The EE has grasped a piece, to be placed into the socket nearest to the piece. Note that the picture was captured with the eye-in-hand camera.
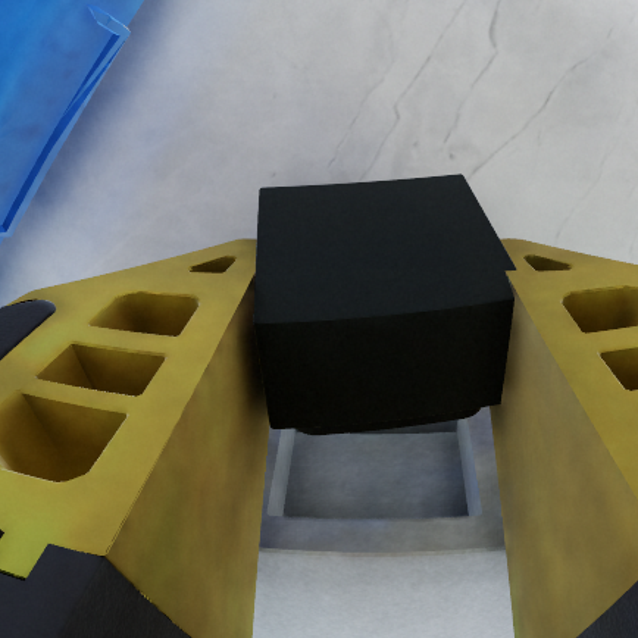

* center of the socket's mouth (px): (374,446)
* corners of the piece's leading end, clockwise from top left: (286,317), (444,303), (487,416), (292,438)
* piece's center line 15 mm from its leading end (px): (377,291)
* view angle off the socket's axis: 41°
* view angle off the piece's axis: 45°
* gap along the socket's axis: 21 mm
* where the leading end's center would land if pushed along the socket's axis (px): (379,454)
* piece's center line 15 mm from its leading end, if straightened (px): (377,287)
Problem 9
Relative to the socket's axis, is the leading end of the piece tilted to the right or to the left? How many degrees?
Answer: 0°
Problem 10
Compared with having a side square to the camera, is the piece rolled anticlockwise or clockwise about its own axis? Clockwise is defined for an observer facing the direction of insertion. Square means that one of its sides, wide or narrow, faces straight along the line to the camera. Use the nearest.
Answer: anticlockwise
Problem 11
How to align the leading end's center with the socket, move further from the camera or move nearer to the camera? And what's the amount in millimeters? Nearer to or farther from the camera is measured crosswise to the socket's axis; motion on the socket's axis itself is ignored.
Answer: 2 mm further
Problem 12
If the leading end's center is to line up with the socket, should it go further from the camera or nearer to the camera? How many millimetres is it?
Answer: 2 mm further
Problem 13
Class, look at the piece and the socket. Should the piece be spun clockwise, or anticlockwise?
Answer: clockwise
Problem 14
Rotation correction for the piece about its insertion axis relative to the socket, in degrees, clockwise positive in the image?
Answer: +8
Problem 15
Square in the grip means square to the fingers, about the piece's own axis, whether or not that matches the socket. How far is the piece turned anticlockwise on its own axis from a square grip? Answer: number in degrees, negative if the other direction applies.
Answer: 8
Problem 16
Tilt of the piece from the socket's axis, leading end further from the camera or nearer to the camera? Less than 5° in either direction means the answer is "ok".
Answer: ok
